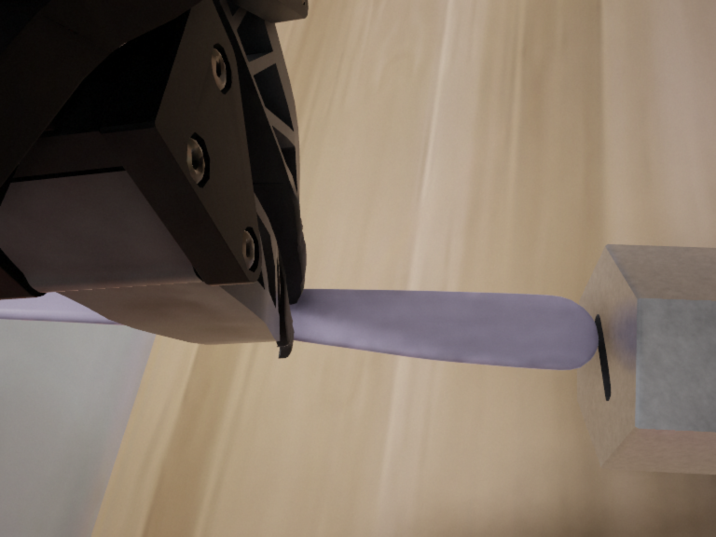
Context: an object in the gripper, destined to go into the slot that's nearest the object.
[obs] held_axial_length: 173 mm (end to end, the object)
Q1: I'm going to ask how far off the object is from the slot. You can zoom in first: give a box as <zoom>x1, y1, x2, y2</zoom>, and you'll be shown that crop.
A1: <zoom>276, 97, 716, 537</zoom>
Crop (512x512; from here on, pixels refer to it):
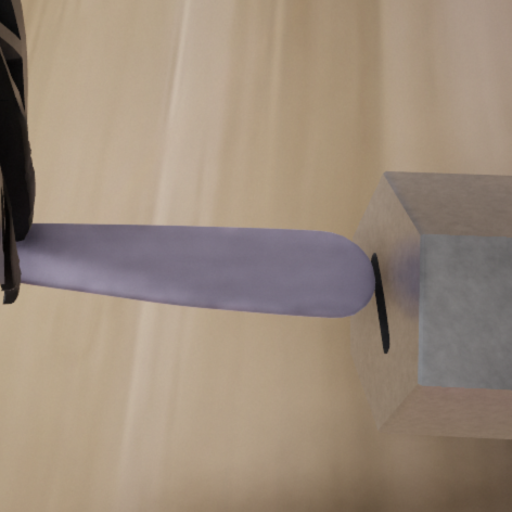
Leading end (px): (373, 277)
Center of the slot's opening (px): (380, 300)
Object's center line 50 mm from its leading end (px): (128, 255)
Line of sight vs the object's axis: 70 deg
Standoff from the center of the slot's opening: 1.8 mm
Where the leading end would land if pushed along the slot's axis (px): (382, 277)
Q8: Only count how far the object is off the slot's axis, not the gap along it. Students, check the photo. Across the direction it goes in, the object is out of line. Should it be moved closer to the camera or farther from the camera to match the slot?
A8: Farther
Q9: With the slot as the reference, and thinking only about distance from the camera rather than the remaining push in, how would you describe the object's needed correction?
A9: Further from the camera
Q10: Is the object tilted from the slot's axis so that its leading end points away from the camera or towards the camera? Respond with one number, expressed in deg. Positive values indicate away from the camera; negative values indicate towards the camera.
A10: 4
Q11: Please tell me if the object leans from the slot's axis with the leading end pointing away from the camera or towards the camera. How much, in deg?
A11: Away, 4 deg
